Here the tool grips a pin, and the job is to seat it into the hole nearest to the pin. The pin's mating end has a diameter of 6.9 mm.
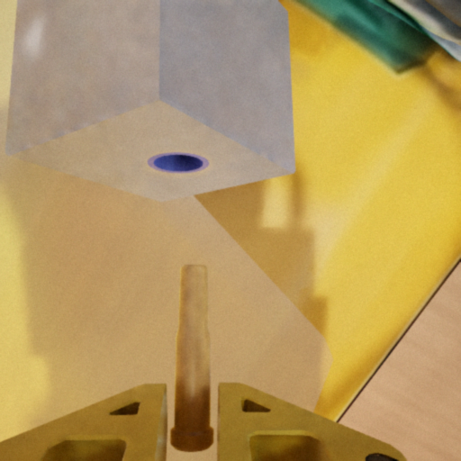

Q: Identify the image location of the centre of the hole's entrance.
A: [178, 163]
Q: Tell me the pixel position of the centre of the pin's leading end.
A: [194, 265]
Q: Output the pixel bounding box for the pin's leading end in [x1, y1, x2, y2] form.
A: [180, 264, 208, 265]
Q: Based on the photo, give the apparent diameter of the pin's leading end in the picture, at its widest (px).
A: 28 px
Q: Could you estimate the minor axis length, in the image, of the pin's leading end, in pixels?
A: 1 px
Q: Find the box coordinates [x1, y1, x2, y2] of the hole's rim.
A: [153, 154, 203, 171]
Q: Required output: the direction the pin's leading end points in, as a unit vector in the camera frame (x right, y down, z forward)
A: [0.00, -0.99, 0.12]
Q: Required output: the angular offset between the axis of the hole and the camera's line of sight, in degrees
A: 70°
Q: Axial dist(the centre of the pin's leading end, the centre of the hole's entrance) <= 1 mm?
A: no
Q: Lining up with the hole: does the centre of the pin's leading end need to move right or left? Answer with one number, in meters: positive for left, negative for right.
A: 0.003
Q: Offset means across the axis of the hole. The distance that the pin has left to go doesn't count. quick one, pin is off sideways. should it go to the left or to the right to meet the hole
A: to the left
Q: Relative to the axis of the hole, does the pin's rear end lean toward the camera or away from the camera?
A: away
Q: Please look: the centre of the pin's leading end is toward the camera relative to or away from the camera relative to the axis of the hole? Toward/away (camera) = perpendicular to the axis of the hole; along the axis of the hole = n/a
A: away
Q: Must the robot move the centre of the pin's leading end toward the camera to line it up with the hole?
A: yes
